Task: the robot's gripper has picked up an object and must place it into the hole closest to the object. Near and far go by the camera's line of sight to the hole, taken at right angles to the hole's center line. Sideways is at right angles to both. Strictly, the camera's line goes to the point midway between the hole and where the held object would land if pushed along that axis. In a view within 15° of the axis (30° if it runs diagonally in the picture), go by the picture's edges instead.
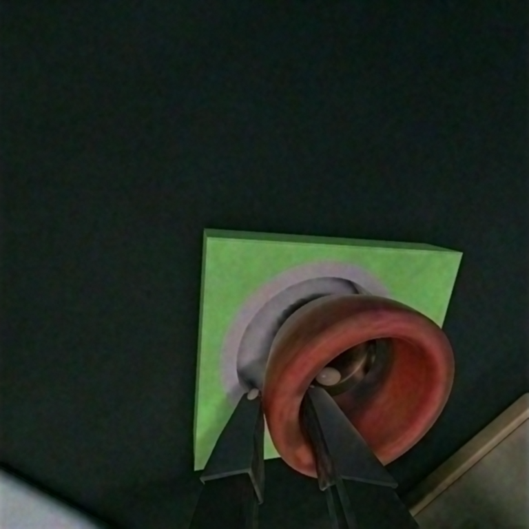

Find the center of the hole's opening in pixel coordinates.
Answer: (316, 354)
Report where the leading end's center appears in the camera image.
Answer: (327, 349)
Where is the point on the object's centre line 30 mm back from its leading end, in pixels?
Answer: (367, 401)
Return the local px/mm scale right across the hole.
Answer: 2.2
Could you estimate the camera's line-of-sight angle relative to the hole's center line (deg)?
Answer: 41 degrees
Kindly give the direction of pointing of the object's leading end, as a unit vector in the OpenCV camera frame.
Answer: [-0.25, -0.31, 0.92]
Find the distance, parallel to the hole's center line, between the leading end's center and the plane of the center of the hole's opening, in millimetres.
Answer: 2 mm
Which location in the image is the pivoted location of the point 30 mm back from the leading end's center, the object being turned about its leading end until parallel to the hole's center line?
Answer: (368, 397)
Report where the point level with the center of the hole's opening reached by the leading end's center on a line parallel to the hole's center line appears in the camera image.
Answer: (325, 346)
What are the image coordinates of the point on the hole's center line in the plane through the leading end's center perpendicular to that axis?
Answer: (319, 357)
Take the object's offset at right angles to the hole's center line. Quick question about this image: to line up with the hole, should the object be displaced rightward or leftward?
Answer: It should be displaced leftward.
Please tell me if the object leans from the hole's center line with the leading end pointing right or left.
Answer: right
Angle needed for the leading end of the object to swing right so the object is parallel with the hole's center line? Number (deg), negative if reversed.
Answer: -2
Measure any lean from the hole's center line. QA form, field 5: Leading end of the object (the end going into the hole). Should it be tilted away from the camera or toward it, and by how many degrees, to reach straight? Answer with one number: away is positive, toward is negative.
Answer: 2°
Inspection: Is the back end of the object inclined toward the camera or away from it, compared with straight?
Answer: The back end is inclined 2° away from the camera.
